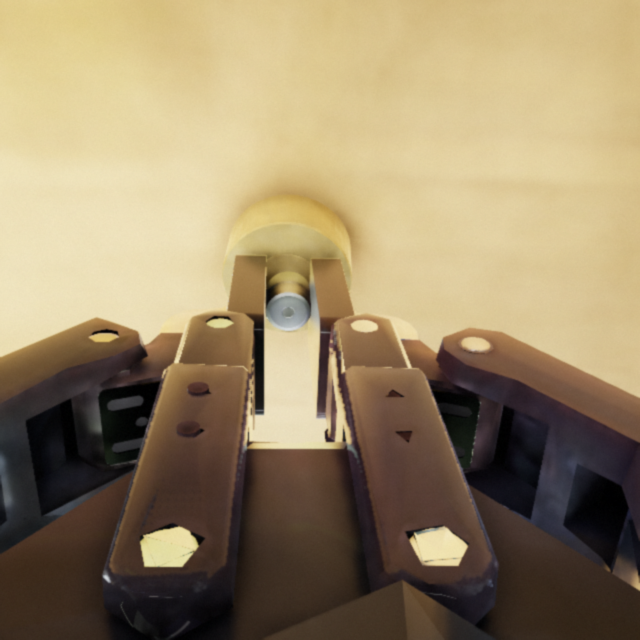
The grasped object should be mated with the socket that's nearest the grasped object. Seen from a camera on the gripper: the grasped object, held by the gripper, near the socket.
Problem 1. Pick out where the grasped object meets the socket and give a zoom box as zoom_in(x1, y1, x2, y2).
zoom_in(230, 210, 340, 320)
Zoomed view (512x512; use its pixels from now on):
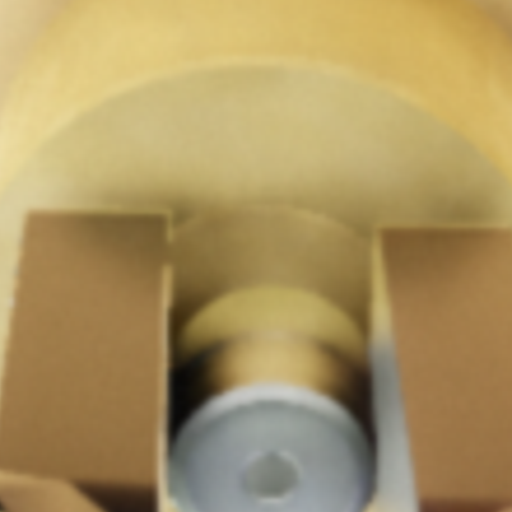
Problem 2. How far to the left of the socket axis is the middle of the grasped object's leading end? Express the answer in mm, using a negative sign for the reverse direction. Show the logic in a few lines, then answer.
Leading end at (271, 375), socket at (264, 330)
Gap along the axis ≈ 4.2 mm
Pushed straight in, it lands at (275, 330)
Its miss has a component of 10.3 px to the right
Scale that way ≈ 19.25 px/mm
Offset = 10.3 / 19.25 = 0.5 mm
Final answer: -0.5
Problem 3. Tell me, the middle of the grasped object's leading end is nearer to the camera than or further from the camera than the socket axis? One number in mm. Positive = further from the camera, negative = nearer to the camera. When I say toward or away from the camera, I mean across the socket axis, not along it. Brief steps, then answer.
Leading end at (271, 375), socket at (264, 330)
Gap along the axis ≈ 4.2 mm
Pushed straight in, it lands at (275, 330)
Its miss has a component of 1.0 px nearer to the camera
Scale that way ≈ 16.22 px/mm
Offset = 1.0 / 16.22 = 0.1 mm
Final answer: -0.1
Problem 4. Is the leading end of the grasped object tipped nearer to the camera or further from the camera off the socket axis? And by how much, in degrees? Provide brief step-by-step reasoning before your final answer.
If it were straight, the grasped object would be seen about 33° from end-on
It's seen about 28° from end-on
Its back end leans 33 - 28 = 5° nearer to the camera, so its leading end points further from the camera
Final answer: Further, 5°
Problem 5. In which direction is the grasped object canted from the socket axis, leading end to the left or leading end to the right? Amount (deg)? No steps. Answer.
Left, 2°
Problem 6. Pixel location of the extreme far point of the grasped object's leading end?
(263, 464)
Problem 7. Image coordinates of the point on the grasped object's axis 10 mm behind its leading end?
(271, 472)
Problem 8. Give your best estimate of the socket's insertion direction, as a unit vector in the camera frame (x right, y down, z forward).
[0.01, -0.58, 0.81]
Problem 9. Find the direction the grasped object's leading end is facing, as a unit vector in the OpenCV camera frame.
[-0.04, -0.51, 0.86]
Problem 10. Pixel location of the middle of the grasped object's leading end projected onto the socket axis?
(260, 375)
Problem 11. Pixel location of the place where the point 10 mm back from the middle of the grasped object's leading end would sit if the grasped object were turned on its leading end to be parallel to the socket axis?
(261, 488)
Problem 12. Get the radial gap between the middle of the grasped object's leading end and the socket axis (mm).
0.5 mm
